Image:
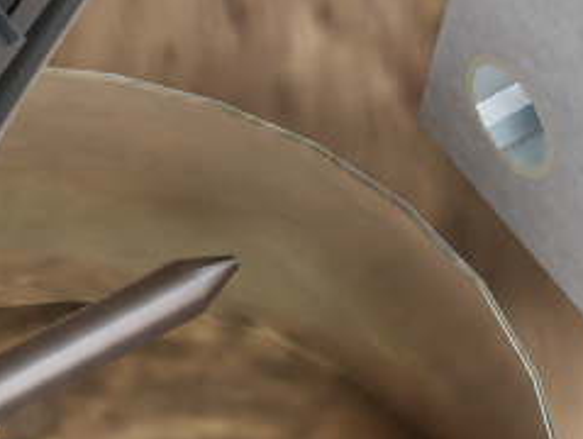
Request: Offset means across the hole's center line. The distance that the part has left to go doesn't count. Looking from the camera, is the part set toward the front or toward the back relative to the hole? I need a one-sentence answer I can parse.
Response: It is set toward the back.
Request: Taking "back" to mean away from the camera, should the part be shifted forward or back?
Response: forward
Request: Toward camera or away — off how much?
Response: 9.0 mm away from the camera.
